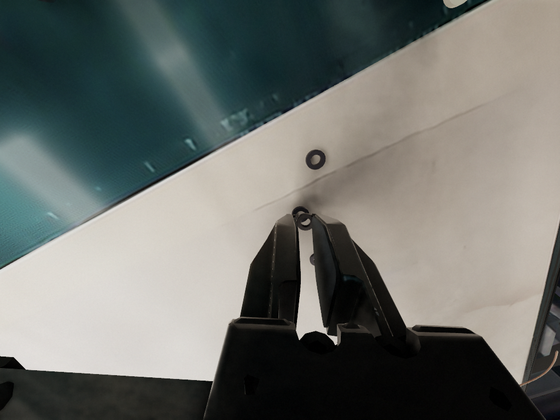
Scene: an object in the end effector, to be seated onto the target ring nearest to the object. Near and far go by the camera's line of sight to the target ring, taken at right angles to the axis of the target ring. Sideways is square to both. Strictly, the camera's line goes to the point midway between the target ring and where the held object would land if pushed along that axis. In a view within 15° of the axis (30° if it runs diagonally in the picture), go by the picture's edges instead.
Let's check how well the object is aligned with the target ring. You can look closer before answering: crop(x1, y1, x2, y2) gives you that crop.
crop(240, 160, 340, 260)
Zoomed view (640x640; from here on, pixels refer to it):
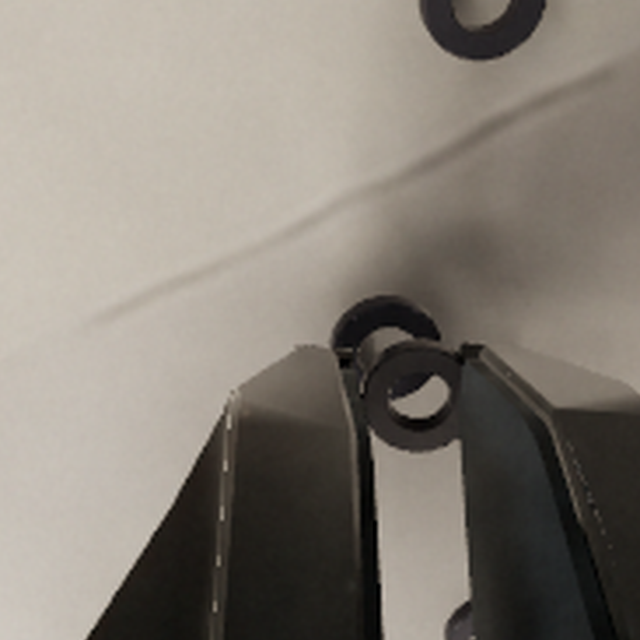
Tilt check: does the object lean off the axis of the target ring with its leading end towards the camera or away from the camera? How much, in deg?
away, 9°
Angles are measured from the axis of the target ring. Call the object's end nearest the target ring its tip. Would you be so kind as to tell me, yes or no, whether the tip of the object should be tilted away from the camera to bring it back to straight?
No
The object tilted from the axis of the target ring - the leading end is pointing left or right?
right
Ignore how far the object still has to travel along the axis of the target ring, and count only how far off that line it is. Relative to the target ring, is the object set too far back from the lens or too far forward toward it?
Too far back from the lens, 2 mm.
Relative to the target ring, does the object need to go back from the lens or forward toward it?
Forward toward the lens, 2 mm.
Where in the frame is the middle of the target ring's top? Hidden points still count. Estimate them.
(387, 355)
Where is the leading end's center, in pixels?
(417, 390)
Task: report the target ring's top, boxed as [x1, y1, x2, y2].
[331, 304, 442, 403]
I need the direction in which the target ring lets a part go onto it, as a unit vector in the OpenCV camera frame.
[-0.10, -0.46, 0.88]
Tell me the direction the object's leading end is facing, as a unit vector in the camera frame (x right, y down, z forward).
[0.04, -0.37, 0.93]
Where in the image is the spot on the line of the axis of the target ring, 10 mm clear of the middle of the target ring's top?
(411, 418)
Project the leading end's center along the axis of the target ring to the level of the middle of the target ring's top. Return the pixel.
(409, 368)
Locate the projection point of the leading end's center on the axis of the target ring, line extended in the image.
(395, 376)
